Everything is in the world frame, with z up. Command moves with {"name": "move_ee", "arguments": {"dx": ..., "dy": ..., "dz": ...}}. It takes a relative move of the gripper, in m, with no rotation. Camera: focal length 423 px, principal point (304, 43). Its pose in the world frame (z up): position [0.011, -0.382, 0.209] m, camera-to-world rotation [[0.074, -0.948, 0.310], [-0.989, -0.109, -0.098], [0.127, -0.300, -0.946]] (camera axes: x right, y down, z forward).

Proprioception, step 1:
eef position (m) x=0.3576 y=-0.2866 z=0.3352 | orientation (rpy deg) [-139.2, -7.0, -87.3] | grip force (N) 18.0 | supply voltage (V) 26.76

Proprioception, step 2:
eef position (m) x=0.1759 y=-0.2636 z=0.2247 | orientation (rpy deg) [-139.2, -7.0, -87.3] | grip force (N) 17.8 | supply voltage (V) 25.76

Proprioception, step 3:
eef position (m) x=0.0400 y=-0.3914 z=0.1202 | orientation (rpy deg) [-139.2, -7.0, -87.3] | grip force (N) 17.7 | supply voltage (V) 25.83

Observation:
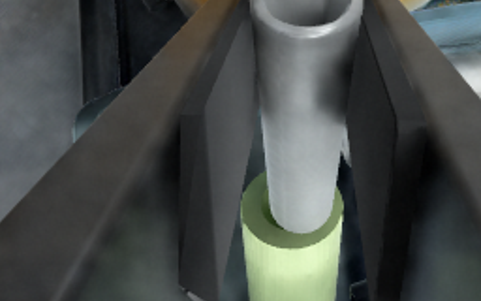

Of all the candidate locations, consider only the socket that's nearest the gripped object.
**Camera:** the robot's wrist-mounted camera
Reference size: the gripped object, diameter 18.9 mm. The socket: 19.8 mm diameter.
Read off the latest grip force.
17.7 N
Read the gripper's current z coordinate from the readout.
0.1202
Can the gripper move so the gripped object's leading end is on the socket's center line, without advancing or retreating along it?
{"name": "move_ee", "arguments": {"dx": 0.0029, "dy": 0.0028, "dz": -0.0030}}
